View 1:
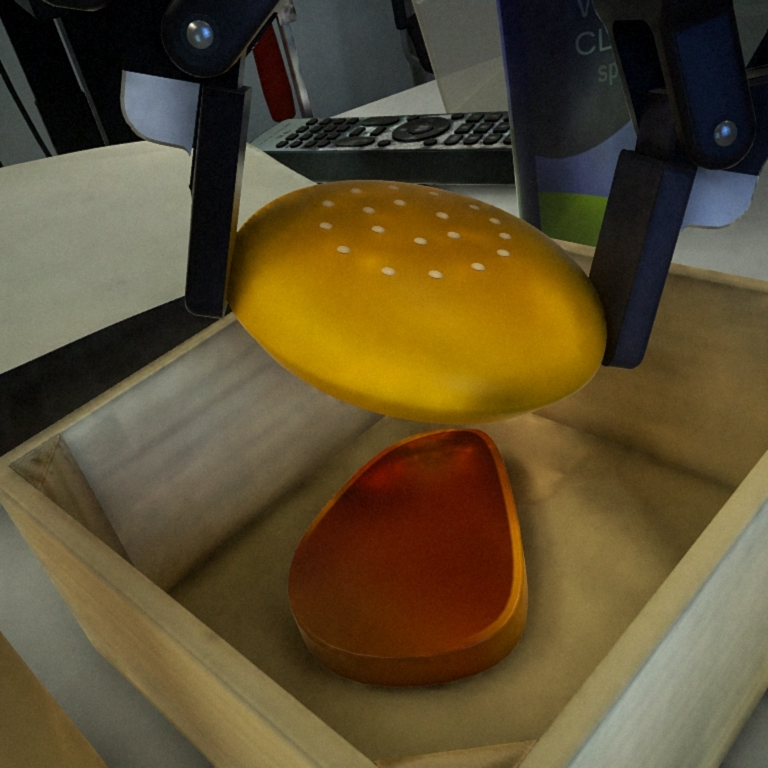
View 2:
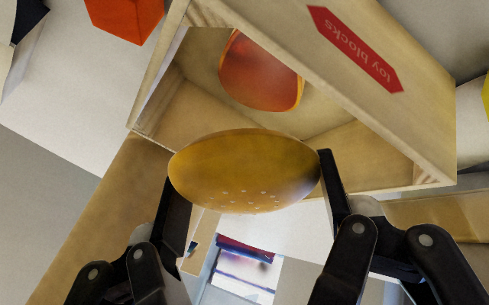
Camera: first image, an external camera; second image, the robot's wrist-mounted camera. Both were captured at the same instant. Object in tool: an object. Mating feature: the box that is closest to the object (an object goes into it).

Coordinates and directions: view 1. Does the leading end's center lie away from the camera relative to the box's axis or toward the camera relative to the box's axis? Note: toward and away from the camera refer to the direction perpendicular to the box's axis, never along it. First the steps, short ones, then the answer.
View 1: leading end at [407, 317], box at [418, 393]
View 2: leading end at [244, 166], box at [254, 149]
Let g be the gap along the axis, d the offset away from view 1's camera, and s the offset to the right in view 1
s ≈ 1.0 mm
In view 1 it looks 15.0 mm out along the axis: 0.81 g + 0.58 d = 15.0
In view 2 it looks 9.4 mm out along the axis: 0.9 g - 0.41 d - 0.18 s = 9.4
Solving: g = 13.7 mm, d = 6.7 mm
=> Away

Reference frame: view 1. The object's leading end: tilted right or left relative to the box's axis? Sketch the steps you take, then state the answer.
Leading end at [407, 317]
20 mm back along its center line: [428, 223]
If it were straight, that would be at [388, 224]
The difference has a component of 39.8 px right
At about 5.5 px/mm, that's 39.8 / 5.5 = 7.2 mm
Its tail end leans asin(7.2 / 20) = 21° that way, so its leading end points left
=> Left

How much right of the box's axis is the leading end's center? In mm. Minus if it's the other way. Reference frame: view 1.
1.0
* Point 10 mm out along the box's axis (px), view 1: [409, 351]
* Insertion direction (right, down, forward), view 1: [0.19, 0.80, 0.57]
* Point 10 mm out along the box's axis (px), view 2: [248, 165]
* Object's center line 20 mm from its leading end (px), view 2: [246, 203]
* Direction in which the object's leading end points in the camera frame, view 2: [-0.05, -0.85, 0.52]
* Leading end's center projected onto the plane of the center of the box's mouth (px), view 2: [252, 143]
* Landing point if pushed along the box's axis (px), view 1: [419, 373]

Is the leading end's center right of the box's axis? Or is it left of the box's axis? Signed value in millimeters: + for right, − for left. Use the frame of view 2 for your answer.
-1.8

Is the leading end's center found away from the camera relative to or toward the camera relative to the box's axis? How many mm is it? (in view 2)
Toward, 6.4 mm

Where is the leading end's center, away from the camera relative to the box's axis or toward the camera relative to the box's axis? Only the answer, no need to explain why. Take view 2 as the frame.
Toward

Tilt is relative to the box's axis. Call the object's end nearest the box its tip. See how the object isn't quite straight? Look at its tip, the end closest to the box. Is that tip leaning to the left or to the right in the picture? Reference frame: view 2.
Left

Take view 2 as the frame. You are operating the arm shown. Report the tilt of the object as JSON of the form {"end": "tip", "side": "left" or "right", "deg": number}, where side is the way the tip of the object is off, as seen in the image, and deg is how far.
{"end": "tip", "side": "left", "deg": 20}
